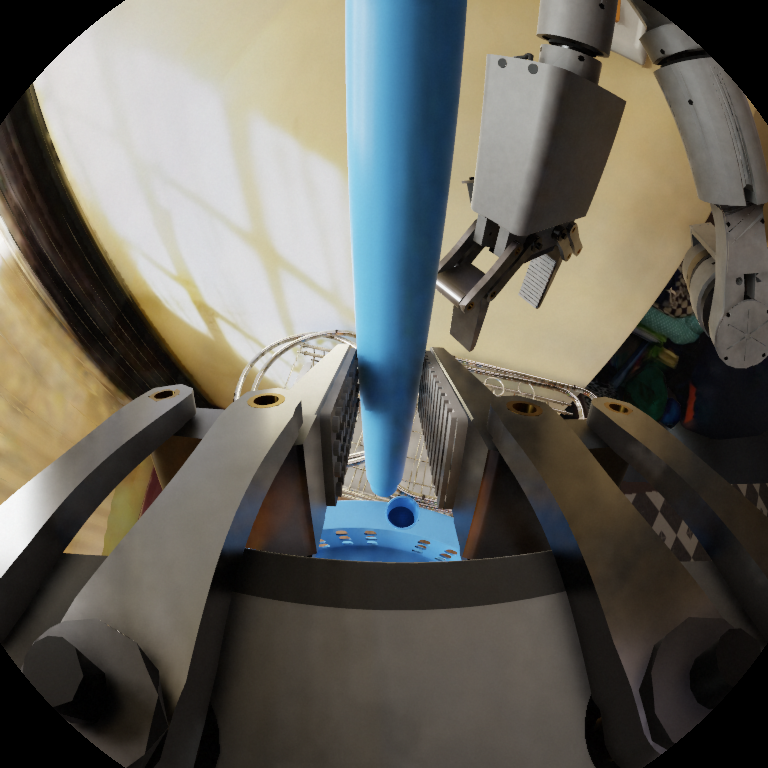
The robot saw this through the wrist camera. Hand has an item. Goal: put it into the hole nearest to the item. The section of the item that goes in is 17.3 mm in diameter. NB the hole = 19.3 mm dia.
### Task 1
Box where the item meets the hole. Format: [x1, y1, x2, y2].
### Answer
[300, 400, 450, 550]
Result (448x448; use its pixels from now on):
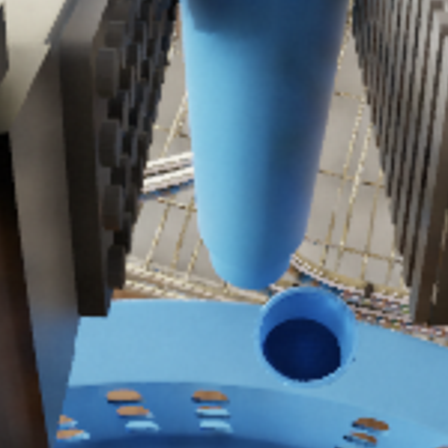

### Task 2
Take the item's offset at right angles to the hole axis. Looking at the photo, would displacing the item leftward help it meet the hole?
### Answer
No

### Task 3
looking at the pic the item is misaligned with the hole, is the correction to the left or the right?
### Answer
to the right

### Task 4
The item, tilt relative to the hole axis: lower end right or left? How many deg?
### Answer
1° left

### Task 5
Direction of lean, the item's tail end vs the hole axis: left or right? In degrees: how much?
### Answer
1° right

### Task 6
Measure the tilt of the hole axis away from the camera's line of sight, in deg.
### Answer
11

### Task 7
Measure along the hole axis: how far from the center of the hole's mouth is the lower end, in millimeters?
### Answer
Unclear when looking along the axis: about 0 to 17 mm. A look from the side would settle it.

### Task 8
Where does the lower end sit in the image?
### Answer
[250, 252]

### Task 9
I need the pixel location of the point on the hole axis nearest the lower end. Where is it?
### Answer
[308, 330]

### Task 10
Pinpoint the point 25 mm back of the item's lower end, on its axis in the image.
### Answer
[253, 205]

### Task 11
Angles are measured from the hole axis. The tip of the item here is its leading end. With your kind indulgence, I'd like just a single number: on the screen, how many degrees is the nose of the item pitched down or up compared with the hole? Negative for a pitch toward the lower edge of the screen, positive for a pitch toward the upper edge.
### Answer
-5°

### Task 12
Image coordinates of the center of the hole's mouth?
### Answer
[306, 336]

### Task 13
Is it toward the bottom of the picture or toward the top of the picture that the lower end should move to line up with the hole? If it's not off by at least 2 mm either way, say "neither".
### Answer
Down

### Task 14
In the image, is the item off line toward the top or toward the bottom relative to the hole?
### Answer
Toward the top

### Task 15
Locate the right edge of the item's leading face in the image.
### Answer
[292, 252]

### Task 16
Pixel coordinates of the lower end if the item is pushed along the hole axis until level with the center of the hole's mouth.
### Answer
[251, 261]
